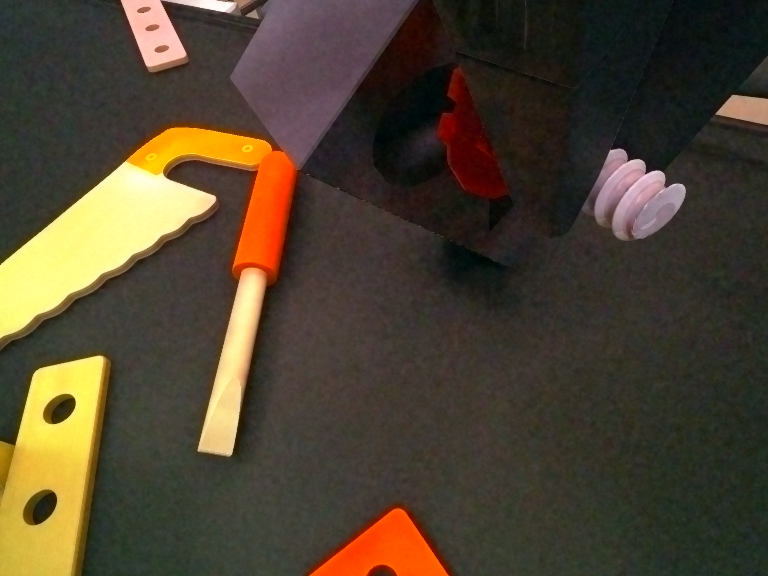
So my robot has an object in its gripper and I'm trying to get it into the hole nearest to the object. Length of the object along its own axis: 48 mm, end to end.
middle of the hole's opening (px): [430, 131]
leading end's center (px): [487, 106]
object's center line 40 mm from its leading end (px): [616, 191]
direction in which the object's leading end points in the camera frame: [-0.39, -0.64, 0.67]
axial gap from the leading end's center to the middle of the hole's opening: 12.7 mm
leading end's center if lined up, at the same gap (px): [458, 157]
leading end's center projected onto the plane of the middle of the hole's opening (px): [455, 80]

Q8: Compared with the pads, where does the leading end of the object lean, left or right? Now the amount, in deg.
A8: left, 0.2°

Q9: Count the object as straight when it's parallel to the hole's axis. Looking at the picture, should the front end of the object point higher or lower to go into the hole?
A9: higher

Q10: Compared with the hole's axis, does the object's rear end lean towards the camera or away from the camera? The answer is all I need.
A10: towards

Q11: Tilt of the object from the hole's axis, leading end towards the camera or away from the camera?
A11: away

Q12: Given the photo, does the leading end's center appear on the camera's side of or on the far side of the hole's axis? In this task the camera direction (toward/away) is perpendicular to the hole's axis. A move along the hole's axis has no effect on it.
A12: camera's side
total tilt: 12.2°
